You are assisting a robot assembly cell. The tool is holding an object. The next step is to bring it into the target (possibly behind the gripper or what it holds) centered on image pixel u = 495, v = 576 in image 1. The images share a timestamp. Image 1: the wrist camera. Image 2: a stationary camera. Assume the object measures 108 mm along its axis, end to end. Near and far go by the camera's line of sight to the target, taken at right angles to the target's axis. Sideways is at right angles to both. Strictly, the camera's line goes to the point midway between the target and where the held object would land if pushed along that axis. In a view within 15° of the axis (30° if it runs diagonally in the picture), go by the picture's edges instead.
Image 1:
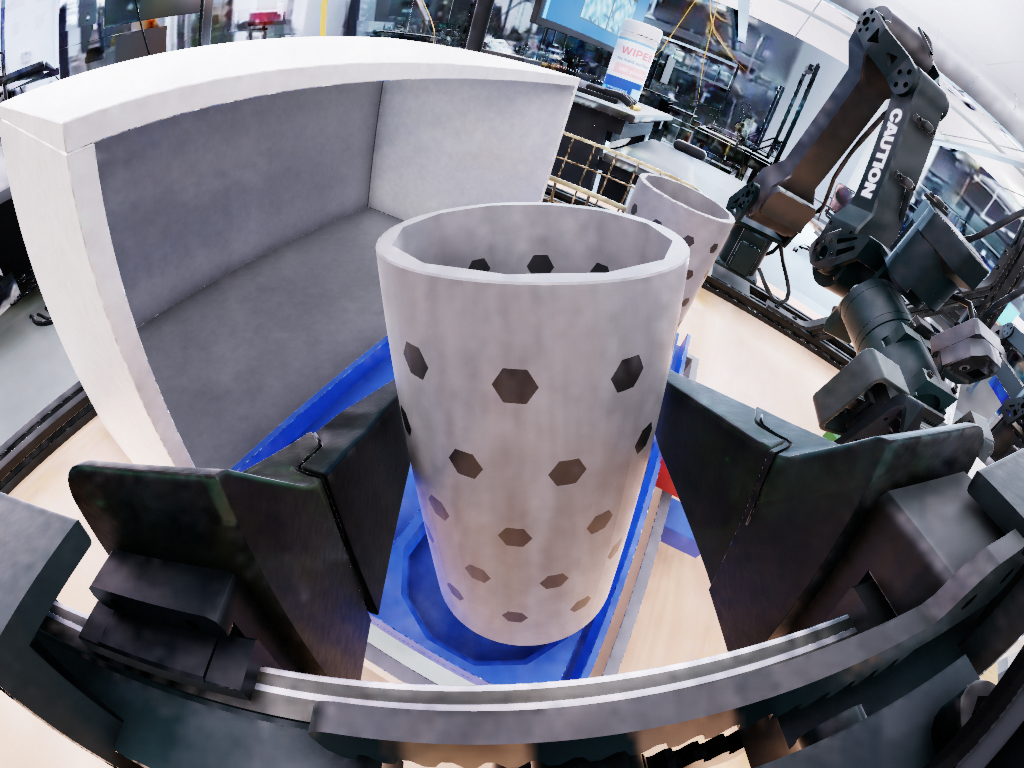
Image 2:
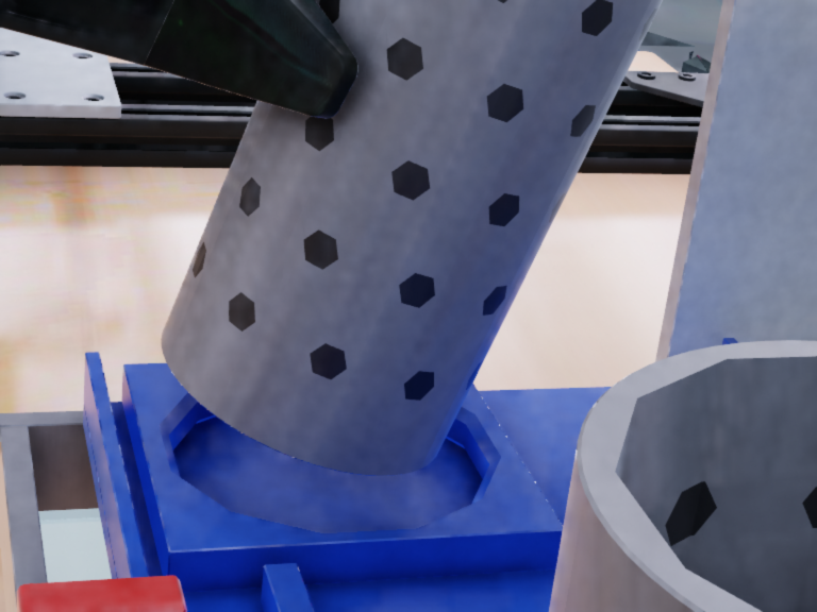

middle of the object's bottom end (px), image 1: [525, 567]
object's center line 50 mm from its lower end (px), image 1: [528, 460]
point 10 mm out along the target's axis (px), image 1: [501, 566]
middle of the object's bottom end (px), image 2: [303, 387]
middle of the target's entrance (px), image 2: [330, 441]
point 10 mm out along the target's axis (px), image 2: [334, 396]
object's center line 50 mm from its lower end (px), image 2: [405, 161]
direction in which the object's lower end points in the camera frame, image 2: [-0.40, 0.84, 0.36]
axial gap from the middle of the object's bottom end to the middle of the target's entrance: 13.5 mm
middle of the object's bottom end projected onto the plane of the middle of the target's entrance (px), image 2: [297, 447]
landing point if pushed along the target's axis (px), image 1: [515, 581]

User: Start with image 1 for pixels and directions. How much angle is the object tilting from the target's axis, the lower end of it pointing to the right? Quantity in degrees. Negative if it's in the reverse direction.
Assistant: 17.2

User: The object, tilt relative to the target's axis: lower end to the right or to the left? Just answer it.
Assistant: right

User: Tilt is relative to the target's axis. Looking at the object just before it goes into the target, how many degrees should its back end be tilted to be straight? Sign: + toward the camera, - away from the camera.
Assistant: +2.1°

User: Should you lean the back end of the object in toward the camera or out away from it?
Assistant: toward
